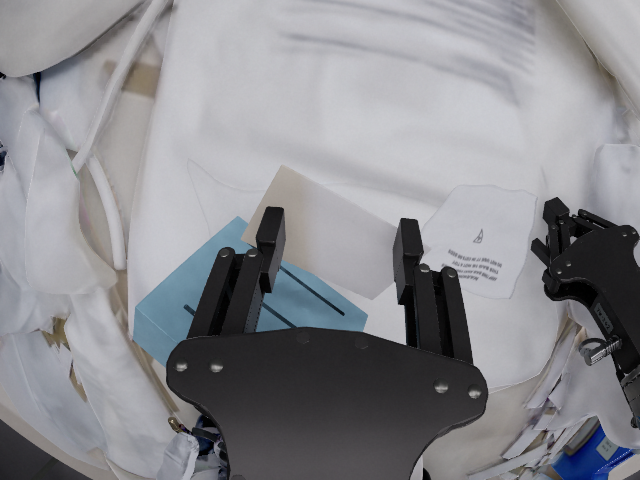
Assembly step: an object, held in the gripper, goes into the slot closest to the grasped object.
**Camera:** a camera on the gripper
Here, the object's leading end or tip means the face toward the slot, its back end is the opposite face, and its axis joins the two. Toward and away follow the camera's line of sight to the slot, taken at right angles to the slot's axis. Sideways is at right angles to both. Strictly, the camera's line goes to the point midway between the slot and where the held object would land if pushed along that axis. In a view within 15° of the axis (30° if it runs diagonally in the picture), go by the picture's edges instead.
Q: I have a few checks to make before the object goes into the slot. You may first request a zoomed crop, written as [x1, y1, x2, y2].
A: [180, 170, 460, 450]
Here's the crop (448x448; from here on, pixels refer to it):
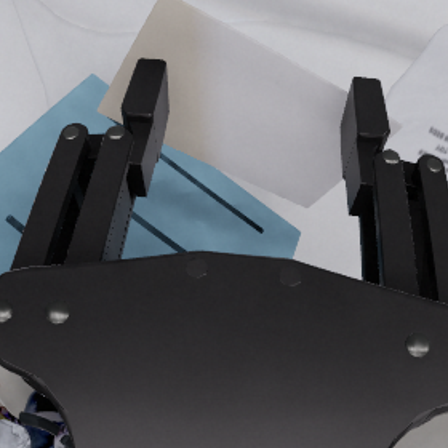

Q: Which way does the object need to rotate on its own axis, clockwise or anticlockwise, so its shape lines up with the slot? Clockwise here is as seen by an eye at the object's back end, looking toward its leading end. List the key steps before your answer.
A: Across its leading end, its midline runs from (98, 111) to (306, 207)
Matched to the slot, that would run from (112, 90) to (302, 232)
So it's rolled about 17° anticlockwise
Answer: Clockwise

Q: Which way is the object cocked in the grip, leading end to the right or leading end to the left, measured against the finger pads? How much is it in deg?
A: Left, 28°

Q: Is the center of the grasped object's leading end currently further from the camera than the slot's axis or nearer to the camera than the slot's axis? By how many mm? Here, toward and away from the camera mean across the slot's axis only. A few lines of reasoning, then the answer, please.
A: Leading end at (208, 163), slot at (149, 227)
Gap along the axis ≈ 34.4 mm
Pushed straight in, it lands at (160, 217)
Its miss has a component of 15.2 px further from the camera
Scale that way ≈ 2.27 px/mm
Offset = 15.2 / 2.27 = 6.7 mm
Answer: Further, 6.7 mm

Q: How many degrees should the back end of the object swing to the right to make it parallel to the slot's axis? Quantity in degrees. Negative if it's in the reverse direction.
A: 0

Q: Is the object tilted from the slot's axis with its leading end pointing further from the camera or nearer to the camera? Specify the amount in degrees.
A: Further, 1°
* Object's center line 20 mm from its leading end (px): (243, 123)
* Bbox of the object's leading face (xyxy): [97, 110, 306, 209]
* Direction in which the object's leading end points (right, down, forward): [-0.50, 0.61, 0.61]
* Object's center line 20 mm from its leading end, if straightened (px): (244, 123)
